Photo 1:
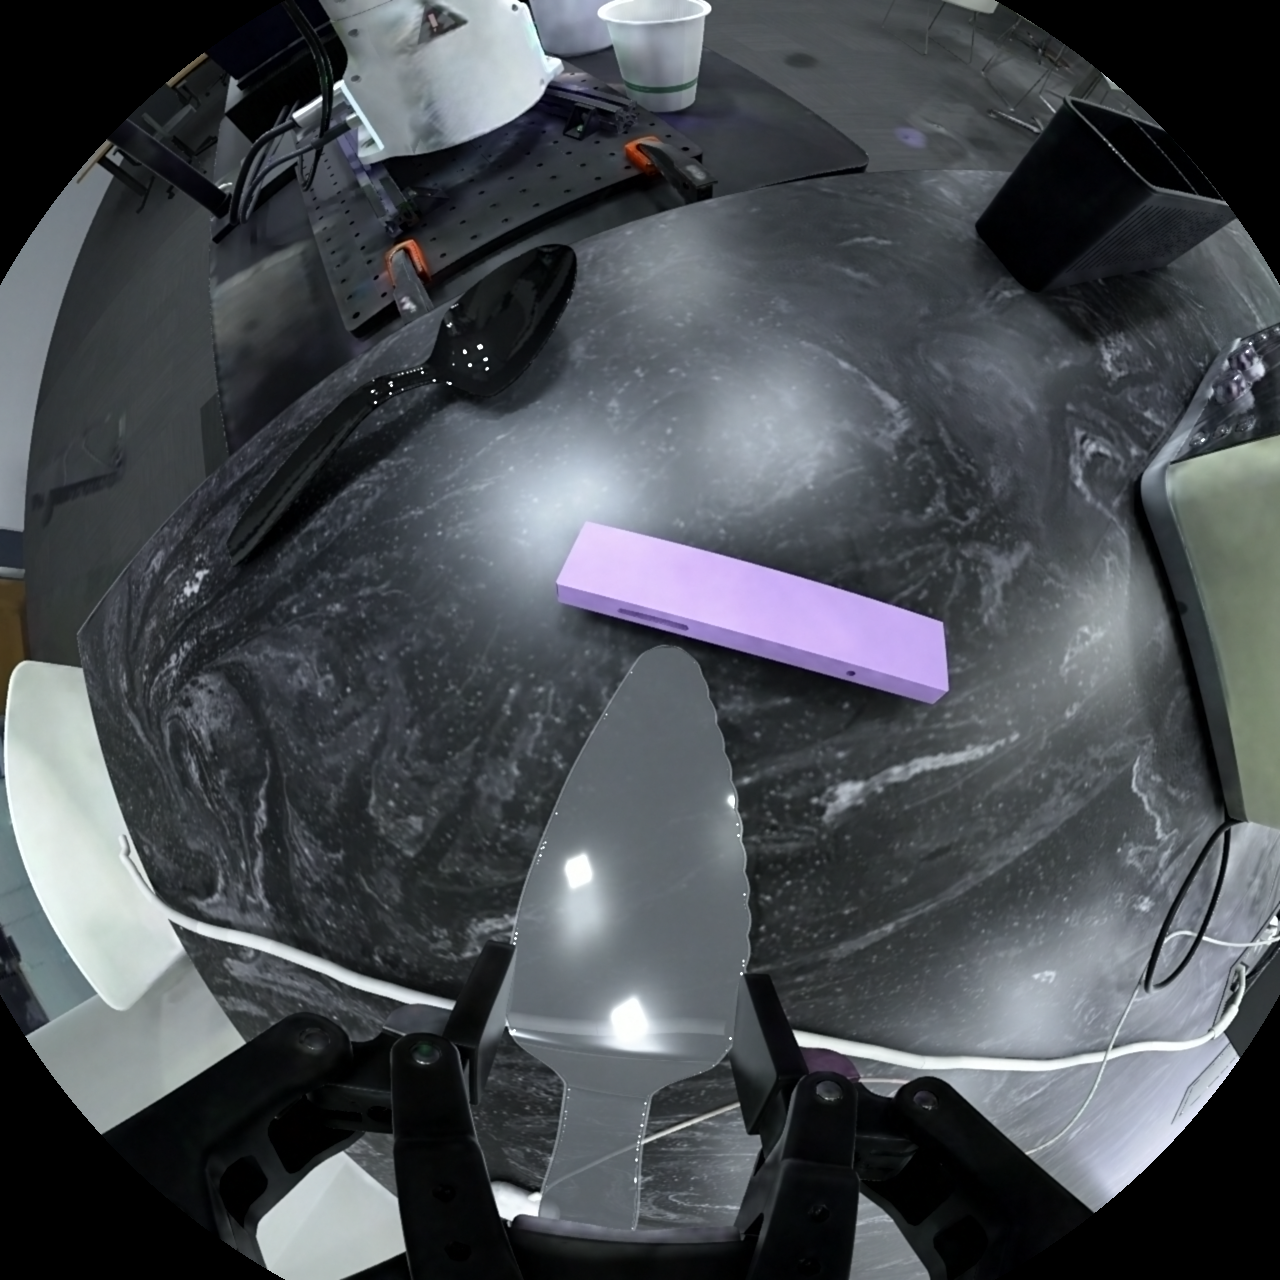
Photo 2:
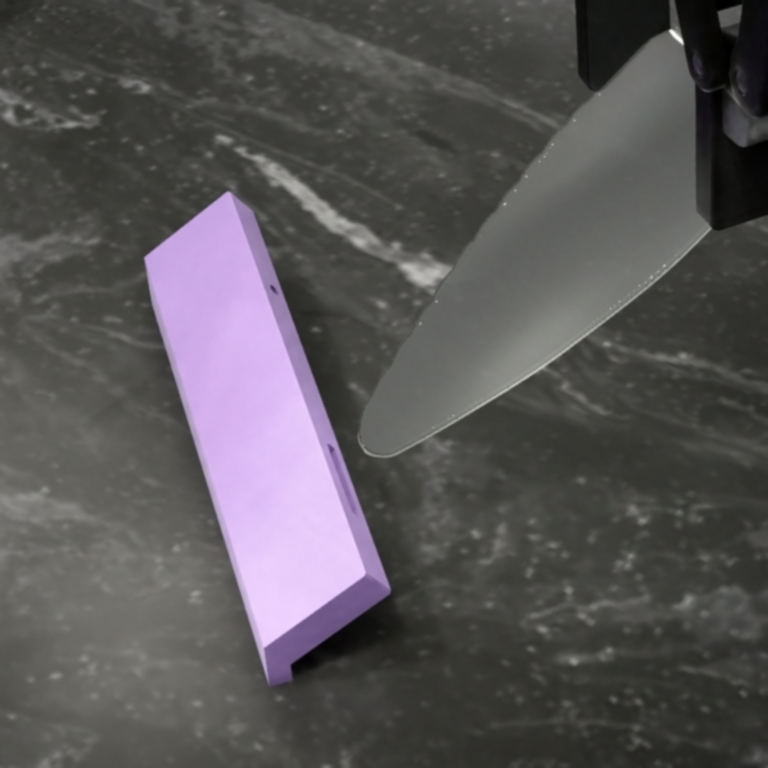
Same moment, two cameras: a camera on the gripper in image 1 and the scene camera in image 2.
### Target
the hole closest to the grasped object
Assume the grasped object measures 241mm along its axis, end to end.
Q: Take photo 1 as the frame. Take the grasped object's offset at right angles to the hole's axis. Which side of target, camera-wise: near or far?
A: Far.

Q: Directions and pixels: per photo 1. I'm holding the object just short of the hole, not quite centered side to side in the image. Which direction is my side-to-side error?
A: Rightward.

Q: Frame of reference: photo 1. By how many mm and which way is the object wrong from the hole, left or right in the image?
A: 8.1 mm right

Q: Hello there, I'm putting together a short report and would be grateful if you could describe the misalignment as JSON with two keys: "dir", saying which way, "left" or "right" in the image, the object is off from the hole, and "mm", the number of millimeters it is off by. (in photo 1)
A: {"dir": "right", "mm": 8.1}

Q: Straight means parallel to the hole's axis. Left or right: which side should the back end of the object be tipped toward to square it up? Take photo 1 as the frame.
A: Left

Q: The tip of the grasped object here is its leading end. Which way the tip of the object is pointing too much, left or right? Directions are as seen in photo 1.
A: It points too much to the left.

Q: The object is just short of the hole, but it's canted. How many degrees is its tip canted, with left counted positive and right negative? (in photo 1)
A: +8°
